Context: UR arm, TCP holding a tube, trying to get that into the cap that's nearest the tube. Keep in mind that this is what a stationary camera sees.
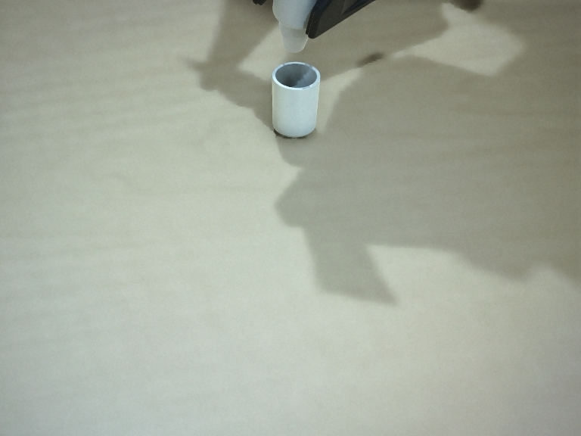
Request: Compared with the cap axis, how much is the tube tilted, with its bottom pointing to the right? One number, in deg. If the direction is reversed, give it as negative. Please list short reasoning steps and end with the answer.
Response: Bottom at (293, 45)
10 mm back along its center line: (296, 23)
If it were straight, that would be at (294, 18)
The difference has a component of 2.5 px to the right
At about 3.3 px/mm, that's 2.5 / 3.3 = 0.8 mm
Its upper end leans asin(0.8 / 10) = 5° that way, so its bottom points to the left
Final answer: -5

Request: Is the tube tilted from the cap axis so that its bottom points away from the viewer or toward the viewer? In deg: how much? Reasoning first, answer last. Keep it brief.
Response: If it were straight, the tube would be seen about 56° from end-on
It's seen about 43° from end-on
Its upper end leans 56 - 43 = 13° toward the viewer, so its bottom points away from the viewer
Final answer: Away, 13°

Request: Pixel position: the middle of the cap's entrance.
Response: (296, 75)

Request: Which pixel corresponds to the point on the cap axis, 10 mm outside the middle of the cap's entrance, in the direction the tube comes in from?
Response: (296, 49)

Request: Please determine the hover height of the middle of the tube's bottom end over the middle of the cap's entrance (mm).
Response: 12.7 mm

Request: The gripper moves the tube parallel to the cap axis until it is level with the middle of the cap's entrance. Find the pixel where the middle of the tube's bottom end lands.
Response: (292, 79)
